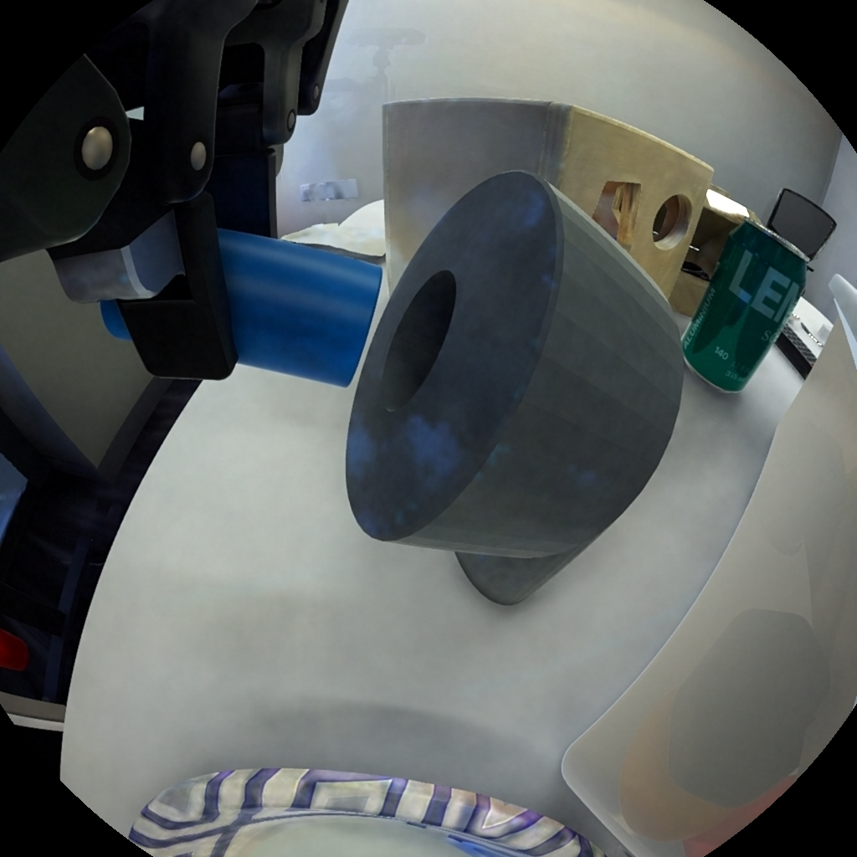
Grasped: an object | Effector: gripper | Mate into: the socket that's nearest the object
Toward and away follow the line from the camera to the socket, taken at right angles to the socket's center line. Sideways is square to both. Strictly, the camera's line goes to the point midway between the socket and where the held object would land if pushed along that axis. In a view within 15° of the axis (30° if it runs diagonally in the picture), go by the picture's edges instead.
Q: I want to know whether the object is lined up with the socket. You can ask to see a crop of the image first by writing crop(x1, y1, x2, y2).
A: crop(120, 130, 490, 500)
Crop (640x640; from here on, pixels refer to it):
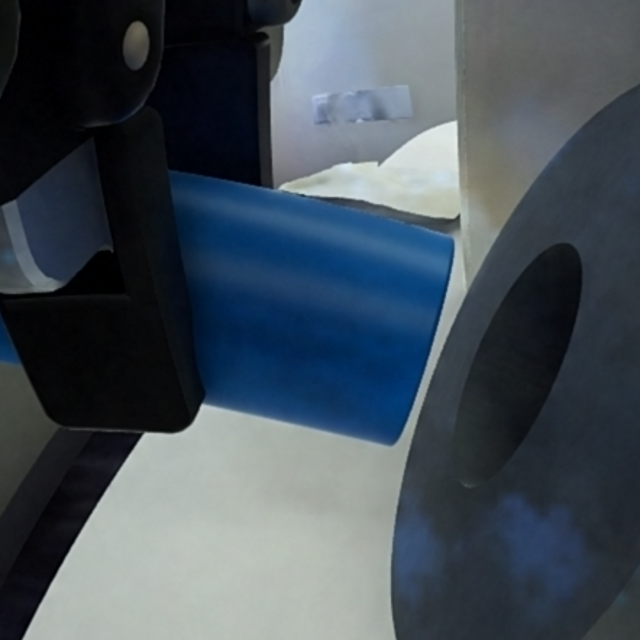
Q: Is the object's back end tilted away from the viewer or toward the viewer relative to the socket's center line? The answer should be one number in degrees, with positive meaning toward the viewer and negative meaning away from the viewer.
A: -4
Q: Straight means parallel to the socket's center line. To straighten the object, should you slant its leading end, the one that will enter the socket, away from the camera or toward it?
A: away
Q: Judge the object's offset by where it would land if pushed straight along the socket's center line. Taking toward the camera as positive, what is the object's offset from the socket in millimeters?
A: -3.7 mm
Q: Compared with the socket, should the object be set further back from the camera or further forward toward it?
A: Further forward
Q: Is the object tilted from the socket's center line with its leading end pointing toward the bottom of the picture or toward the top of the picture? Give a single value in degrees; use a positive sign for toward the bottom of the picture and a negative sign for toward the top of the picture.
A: -6
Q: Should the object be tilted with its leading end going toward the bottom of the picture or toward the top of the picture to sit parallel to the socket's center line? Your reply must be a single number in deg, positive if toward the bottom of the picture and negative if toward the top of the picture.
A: 6
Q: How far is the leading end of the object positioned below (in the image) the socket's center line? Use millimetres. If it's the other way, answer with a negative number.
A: 1.9
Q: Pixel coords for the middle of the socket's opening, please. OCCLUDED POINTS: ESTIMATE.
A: (508, 361)
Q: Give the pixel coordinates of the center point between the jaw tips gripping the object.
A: (171, 332)
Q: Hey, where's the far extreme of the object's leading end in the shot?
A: (412, 336)
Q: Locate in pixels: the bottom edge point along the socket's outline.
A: (459, 481)
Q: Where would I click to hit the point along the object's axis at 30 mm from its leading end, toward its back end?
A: (206, 290)
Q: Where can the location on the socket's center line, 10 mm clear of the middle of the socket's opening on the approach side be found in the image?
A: (440, 333)
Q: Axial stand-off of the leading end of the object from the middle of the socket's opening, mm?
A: 11.3 mm
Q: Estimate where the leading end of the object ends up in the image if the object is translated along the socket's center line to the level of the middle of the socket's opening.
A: (495, 371)
